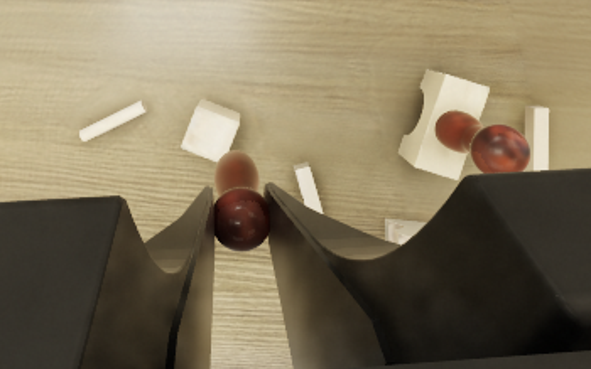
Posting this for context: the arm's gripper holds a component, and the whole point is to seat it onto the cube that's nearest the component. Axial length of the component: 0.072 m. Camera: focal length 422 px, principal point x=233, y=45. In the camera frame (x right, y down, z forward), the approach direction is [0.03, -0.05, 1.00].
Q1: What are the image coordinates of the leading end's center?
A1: x=235, y=169
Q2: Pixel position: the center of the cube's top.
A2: x=209, y=135
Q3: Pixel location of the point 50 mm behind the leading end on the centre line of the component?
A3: x=240, y=205
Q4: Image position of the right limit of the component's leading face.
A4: x=255, y=169
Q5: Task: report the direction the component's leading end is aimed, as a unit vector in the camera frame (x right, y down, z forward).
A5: [-0.03, 0.05, 1.00]
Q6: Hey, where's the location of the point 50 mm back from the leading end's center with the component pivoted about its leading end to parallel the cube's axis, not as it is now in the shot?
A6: x=232, y=220
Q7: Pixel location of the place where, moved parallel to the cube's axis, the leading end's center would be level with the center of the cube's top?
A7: x=238, y=129
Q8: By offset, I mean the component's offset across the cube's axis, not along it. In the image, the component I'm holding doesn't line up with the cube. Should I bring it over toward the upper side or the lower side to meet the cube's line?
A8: lower
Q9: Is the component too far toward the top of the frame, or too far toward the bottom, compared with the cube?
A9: Too far toward the top
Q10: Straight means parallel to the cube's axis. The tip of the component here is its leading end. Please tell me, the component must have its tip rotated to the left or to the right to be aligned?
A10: To the right.
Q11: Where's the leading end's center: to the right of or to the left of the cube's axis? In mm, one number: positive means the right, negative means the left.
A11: +17.7
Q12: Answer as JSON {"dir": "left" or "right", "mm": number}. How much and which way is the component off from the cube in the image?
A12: {"dir": "right", "mm": 17.7}
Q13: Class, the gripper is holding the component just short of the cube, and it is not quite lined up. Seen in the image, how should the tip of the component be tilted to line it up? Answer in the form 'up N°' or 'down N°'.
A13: up 6°
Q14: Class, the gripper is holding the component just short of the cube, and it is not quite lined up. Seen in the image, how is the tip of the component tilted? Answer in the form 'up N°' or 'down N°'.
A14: down 6°
